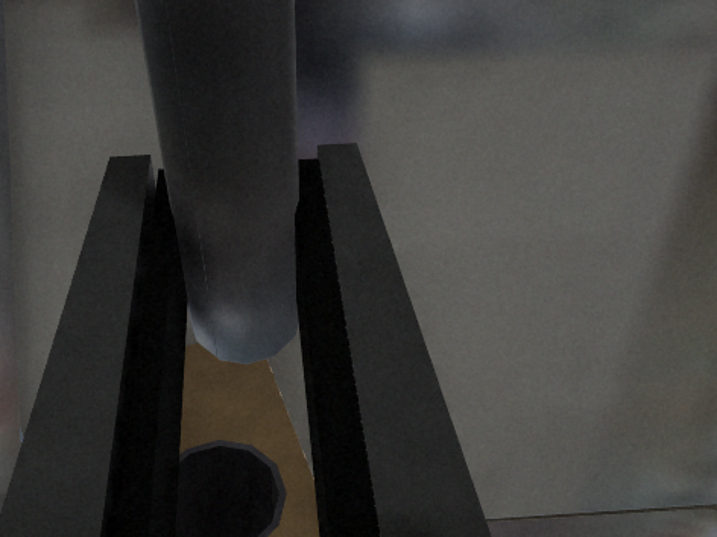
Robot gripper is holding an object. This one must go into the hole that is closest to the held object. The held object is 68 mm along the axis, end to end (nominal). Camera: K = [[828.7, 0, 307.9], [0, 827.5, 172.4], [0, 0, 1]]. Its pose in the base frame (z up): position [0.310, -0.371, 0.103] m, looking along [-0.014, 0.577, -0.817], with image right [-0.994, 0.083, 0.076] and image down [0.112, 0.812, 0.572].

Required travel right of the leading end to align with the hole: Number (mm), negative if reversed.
-5
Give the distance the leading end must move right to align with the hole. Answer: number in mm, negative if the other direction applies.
-5
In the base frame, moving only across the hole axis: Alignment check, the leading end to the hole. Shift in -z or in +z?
-z
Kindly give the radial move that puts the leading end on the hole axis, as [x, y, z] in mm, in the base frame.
[5.6, -0.4, -2.2]
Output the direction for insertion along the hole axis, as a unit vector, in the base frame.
[0.07, 1.00, 0.00]
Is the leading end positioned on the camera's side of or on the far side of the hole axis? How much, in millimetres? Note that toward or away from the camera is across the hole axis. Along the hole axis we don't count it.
camera's side, 3 mm
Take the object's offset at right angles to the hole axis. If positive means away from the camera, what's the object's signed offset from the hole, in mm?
-3 mm
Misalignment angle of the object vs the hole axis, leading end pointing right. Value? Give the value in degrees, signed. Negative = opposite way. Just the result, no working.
1
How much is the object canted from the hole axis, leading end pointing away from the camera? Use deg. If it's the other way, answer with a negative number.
8
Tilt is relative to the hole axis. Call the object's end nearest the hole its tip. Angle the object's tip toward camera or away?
toward
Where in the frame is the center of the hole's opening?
[217, 497]
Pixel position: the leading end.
[246, 323]
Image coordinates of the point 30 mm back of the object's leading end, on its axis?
[225, 105]
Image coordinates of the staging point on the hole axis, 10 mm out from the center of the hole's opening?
[212, 450]
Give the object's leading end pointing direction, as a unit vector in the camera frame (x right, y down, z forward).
[0.01, 0.73, 0.68]
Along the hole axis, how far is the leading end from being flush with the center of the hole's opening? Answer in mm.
34 mm
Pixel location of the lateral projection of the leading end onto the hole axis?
[195, 312]
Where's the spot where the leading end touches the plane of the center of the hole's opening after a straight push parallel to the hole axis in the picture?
[260, 509]
